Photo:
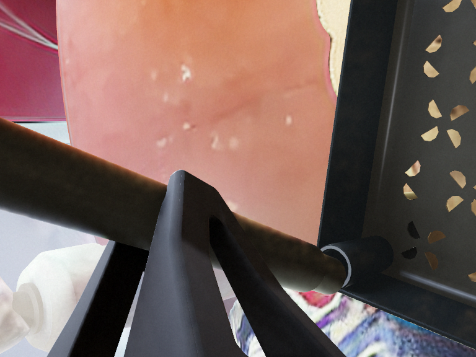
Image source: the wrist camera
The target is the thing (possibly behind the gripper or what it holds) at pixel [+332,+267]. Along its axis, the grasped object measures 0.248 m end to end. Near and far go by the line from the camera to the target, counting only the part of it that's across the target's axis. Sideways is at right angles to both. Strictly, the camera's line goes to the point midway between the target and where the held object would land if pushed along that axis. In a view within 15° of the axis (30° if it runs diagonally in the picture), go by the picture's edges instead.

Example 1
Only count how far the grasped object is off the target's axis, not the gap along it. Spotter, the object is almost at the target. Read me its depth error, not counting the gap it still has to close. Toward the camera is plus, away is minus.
+7.6 mm
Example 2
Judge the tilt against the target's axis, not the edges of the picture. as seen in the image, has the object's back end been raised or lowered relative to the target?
it's been raised.
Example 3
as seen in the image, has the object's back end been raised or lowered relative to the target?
it's been raised.
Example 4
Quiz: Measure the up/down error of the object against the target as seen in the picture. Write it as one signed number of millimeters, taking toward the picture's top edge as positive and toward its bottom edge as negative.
-2.8 mm
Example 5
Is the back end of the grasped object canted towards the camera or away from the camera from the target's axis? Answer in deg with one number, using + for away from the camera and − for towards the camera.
-12
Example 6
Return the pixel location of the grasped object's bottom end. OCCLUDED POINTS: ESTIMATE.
(329, 276)
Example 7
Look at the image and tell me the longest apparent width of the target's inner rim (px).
36
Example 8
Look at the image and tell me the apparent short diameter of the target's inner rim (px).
28
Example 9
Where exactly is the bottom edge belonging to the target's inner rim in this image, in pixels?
(338, 284)
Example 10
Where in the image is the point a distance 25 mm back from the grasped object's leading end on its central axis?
(292, 263)
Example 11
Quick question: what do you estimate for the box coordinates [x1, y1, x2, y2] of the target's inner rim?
[318, 249, 347, 285]
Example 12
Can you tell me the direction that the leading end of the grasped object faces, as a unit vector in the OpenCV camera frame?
[0.61, 0.30, 0.73]
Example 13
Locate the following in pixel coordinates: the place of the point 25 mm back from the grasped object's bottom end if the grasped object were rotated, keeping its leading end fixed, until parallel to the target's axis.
(286, 290)
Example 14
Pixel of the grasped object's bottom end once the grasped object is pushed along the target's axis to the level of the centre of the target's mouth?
(350, 269)
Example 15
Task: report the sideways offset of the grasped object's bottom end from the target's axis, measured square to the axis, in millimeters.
8.0
